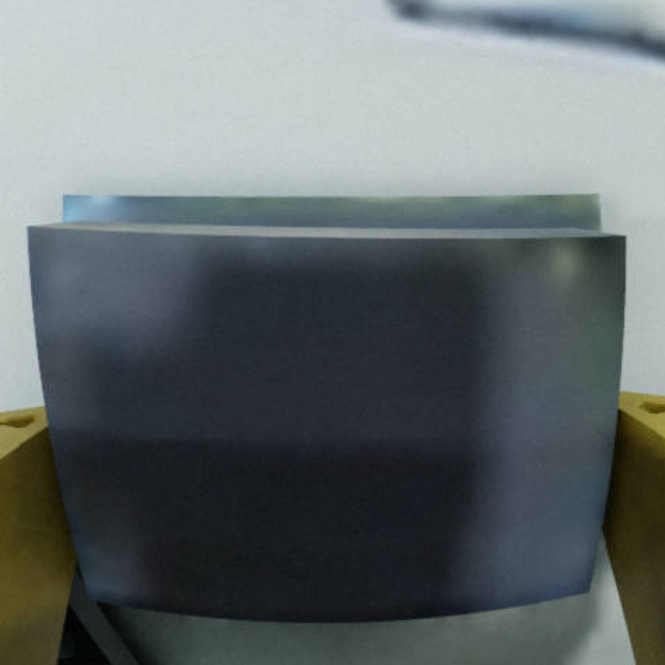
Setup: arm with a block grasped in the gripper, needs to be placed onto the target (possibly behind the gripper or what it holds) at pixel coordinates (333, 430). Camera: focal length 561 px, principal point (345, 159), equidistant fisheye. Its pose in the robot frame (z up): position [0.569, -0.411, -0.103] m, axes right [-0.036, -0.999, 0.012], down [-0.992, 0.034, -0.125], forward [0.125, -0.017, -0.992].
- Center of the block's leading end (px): (331, 411)
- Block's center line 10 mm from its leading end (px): (332, 433)
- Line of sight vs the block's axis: 23 deg
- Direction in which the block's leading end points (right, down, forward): [-0.02, 0.05, 1.00]
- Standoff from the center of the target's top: 15 mm
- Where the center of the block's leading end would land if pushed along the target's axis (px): (332, 389)
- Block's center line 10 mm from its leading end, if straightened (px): (331, 429)

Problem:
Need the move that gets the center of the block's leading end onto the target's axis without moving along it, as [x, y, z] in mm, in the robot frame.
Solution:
[-9.2, 0.2, 0.0]

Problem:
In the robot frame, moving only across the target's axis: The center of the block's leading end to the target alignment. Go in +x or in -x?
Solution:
-x

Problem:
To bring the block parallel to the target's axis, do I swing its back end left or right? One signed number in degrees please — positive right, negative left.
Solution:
-1

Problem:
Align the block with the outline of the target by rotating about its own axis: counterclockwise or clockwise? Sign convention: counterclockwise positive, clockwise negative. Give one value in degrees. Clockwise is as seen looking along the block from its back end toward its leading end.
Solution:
0

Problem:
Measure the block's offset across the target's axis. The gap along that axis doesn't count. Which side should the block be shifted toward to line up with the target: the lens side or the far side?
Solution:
the far side

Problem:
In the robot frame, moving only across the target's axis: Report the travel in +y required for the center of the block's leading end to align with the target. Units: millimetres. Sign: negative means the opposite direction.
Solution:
0

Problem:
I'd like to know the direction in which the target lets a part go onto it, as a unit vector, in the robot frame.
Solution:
[0.00, 0.00, -1.00]

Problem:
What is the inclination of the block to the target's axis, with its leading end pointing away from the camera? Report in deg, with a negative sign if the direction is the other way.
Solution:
-4

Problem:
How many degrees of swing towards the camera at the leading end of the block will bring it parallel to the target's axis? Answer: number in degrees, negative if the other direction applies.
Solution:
-4

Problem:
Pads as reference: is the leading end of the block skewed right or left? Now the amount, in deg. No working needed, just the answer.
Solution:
0 deg
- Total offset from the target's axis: 9 mm
